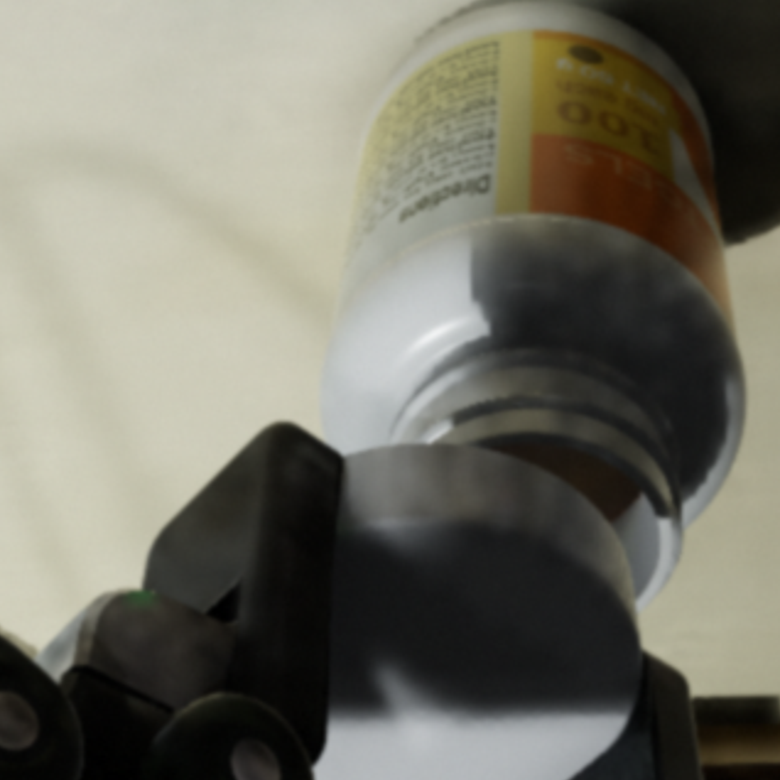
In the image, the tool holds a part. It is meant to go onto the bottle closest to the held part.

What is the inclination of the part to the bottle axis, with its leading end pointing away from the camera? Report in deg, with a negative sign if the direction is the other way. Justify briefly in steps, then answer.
If it were straight, the part would be seen about 43° from end-on
It's seen about 43° from end-on
Its rear end leans 43 - 43 = 0°
Final answer: 0
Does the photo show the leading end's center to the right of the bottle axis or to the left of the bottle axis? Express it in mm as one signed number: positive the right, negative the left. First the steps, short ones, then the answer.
Leading end at (426, 605), bottle at (530, 547)
Gap along the axis ≈ 35.4 mm
Pushed straight on, it lands at (443, 395)
Its miss has a component of 94.0 px to the left
Scale that way ≈ 8.53 px/mm
Offset = 94.0 / 8.53 = 11.0 mm
Final answer: -11.0
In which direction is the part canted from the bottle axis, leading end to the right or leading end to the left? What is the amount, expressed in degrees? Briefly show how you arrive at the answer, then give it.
Leading end at (426, 605)
10 mm back along its center line: (427, 678)
If it were straight, that would be at (420, 678)
The difference has a component of 6.9 px to the right
At about 10.68 px/mm, that's 6.9 / 10.68 = 0.6 mm
Its rear end leans asin(0.6 / 10) = 3° that way, so its leading end points to the left
Final answer: left, 3 degrees
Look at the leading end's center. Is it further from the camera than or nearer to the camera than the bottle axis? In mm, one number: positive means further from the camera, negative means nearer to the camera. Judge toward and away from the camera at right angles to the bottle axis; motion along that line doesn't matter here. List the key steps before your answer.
Leading end at (426, 605), bottle at (530, 547)
Gap along the axis ≈ 35.4 mm
Pushed straight on, it lands at (443, 395)
Its miss has a component of 148.7 px nearer to the camera
Scale that way ≈ 6.7 px/mm
Offset = 148.7 / 6.7 = 22.2 mm
Final answer: -22.2
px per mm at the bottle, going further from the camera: 6.3
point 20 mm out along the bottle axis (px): (529, 663)
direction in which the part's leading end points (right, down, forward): [-0.05, -0.63, 0.78]
